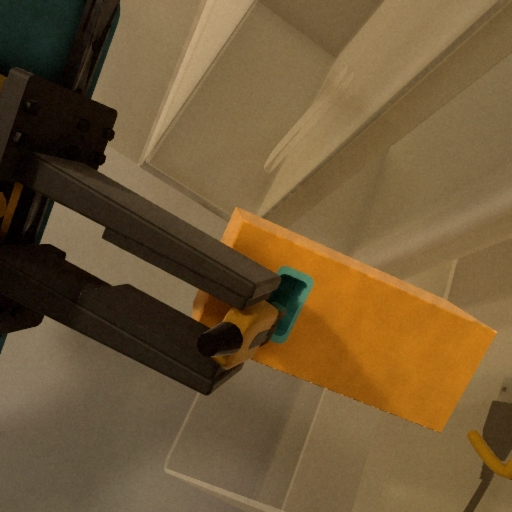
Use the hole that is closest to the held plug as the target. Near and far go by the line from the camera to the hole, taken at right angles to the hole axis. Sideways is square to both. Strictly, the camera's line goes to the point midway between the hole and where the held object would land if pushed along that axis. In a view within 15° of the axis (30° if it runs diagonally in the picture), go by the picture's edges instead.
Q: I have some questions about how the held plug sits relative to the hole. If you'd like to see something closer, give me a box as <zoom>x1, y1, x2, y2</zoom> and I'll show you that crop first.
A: <zoom>130, 210, 370, 450</zoom>
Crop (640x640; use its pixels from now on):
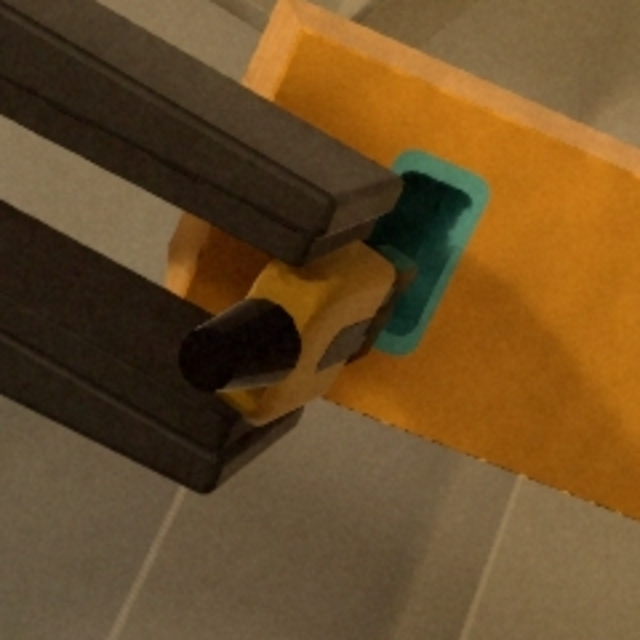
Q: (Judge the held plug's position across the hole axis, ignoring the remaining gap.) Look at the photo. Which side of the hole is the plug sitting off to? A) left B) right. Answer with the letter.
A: A
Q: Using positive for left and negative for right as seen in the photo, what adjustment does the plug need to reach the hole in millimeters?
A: -4.9 mm
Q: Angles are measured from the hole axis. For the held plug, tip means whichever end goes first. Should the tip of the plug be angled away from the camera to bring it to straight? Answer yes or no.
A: no
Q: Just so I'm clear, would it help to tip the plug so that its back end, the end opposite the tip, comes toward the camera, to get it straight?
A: No
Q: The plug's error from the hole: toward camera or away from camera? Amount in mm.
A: Away from camera, 2.3 mm.
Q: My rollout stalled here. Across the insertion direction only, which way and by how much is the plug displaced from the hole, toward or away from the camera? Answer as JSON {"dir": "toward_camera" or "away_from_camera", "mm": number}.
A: {"dir": "away_from_camera", "mm": 2.3}
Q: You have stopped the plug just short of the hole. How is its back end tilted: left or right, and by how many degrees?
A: Left, 21°
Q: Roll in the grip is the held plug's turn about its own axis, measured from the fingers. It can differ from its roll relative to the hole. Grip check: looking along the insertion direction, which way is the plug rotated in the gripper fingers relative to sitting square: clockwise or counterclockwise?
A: Clockwise
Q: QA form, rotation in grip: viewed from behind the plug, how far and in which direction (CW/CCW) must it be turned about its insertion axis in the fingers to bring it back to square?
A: 7° CCW
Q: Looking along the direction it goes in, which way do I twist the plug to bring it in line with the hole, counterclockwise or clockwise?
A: Twist it 6° counterclockwise.
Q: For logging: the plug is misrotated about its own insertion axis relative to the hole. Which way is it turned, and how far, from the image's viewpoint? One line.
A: clockwise 6 degrees
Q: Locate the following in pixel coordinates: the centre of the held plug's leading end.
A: x=376, y=300
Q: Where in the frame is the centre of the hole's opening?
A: x=406, y=254
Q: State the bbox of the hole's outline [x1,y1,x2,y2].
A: [334, 165, 478, 341]
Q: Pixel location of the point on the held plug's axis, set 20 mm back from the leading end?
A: x=302, y=326
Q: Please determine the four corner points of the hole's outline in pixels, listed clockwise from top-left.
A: x=403, y=165, x=478, y=197, x=409, y=341, x=334, y=311
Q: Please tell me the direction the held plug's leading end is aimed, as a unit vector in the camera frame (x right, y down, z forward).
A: [0.38, 0.00, 0.93]
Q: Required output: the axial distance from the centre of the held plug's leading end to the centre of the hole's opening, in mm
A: 3.1
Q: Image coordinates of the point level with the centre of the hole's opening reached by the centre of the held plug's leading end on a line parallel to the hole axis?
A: x=373, y=290
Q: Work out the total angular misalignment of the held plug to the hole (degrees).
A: 30
